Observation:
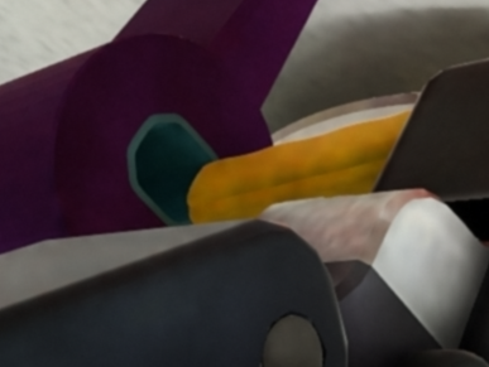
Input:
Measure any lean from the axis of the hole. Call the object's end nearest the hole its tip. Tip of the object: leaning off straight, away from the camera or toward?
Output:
Toward
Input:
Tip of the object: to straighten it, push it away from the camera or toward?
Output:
Away
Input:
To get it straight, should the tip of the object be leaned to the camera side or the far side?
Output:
Lean it 5° to the far side.
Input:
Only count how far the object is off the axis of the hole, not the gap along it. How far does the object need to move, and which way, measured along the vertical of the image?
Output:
6.4 mm toward the top
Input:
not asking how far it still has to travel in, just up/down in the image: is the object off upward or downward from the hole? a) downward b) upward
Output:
a
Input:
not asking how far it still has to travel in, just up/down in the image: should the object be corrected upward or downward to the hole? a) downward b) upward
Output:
b
